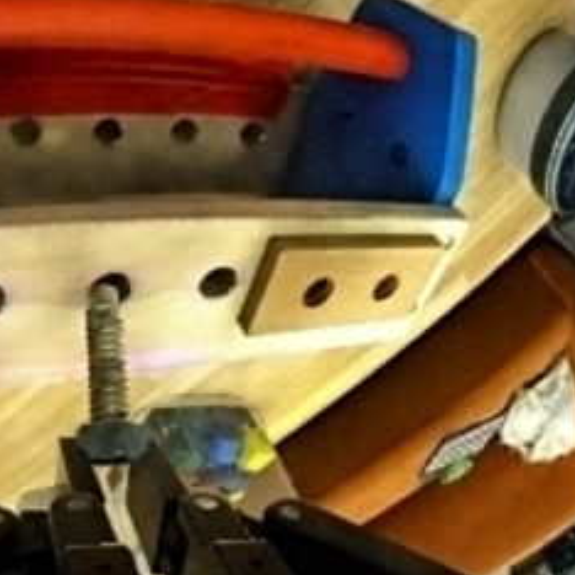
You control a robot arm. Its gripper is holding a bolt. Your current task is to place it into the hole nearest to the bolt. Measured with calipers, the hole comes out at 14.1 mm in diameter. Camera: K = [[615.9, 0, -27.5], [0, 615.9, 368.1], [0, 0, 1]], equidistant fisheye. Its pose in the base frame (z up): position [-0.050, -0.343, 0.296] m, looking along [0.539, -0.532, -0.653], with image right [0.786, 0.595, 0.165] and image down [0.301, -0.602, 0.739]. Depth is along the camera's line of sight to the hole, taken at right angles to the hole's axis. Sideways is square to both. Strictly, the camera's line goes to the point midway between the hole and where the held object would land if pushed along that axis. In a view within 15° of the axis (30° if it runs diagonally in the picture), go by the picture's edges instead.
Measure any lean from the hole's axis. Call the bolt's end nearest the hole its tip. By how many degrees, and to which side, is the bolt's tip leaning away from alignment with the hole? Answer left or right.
20 degrees, right
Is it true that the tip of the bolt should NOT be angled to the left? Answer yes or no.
no
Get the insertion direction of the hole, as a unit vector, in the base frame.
[0.00, 0.00, -1.00]
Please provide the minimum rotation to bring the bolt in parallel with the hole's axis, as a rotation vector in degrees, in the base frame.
[-25, -6, 0]
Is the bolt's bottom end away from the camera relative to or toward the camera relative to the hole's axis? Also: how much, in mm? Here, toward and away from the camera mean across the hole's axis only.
toward, 9.9 mm
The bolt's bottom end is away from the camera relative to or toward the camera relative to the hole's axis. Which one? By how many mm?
toward, 9.9 mm
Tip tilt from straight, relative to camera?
17° toward the camera.
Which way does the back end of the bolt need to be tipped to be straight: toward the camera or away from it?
The back end needs to be tipped toward the camera.
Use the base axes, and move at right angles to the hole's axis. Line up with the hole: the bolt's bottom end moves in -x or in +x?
+x
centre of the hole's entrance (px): (109, 290)
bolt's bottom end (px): (103, 289)
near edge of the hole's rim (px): (102, 276)
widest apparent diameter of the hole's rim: 44 px
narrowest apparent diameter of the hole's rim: 31 px
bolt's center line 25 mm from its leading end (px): (107, 370)
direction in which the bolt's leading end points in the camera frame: [0.02, -0.95, 0.30]
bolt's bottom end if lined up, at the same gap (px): (117, 307)
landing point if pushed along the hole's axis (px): (95, 272)
